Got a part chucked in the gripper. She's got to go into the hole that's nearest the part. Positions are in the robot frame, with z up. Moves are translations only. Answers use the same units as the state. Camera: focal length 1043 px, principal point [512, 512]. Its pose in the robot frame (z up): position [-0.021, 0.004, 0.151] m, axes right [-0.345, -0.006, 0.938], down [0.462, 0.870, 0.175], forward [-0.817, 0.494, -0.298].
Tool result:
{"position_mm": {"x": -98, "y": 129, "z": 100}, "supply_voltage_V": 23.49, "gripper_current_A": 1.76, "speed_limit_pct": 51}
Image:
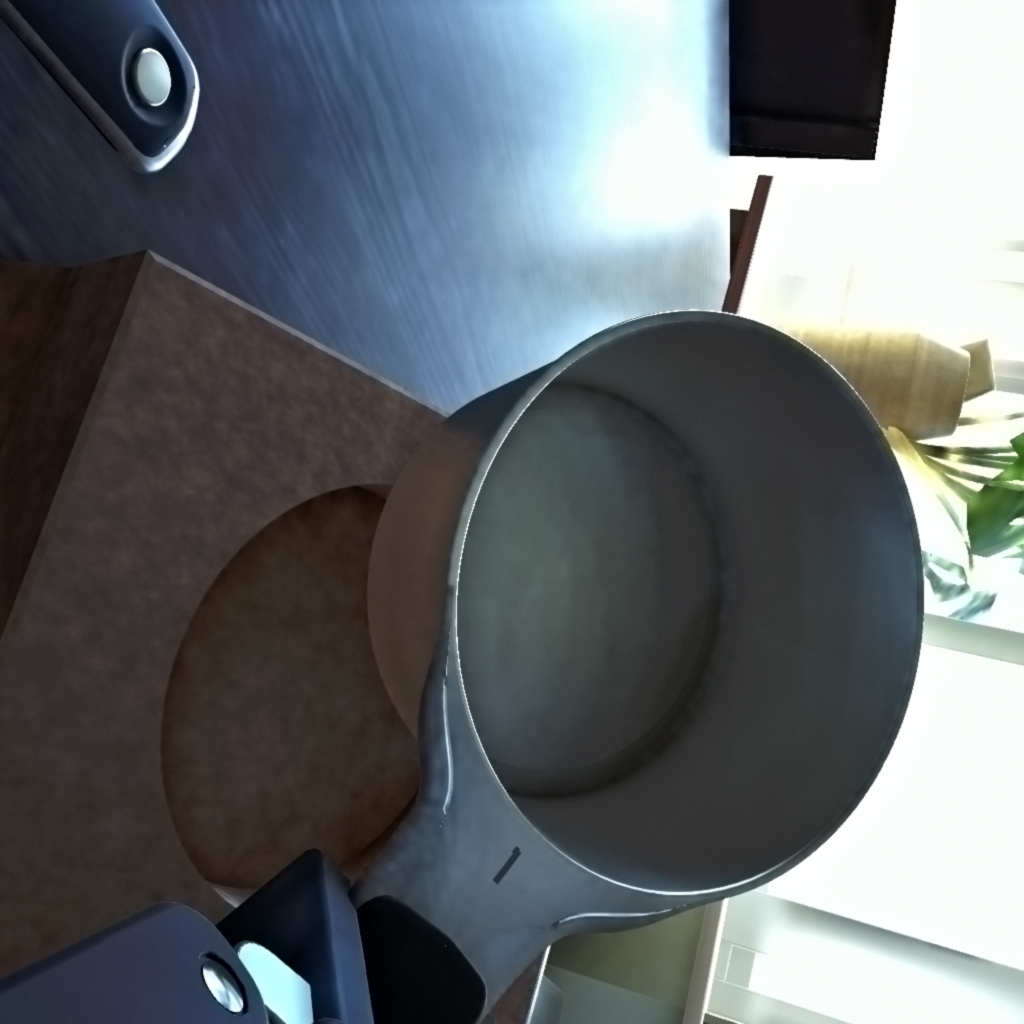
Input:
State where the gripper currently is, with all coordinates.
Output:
{"x": -98, "y": 129, "z": 100}

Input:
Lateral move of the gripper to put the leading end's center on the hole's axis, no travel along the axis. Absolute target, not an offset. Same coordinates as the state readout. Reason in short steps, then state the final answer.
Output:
Now at {"x": -98, "y": 129, "z": 100}
Move by {"x": 31, "y": 13, "z": -9}
x: -98 + 31 = -67
y: 129 + 13 = 142
z: 100 - 9 = 91
So: {"x": -67, "y": 142, "z": 91}
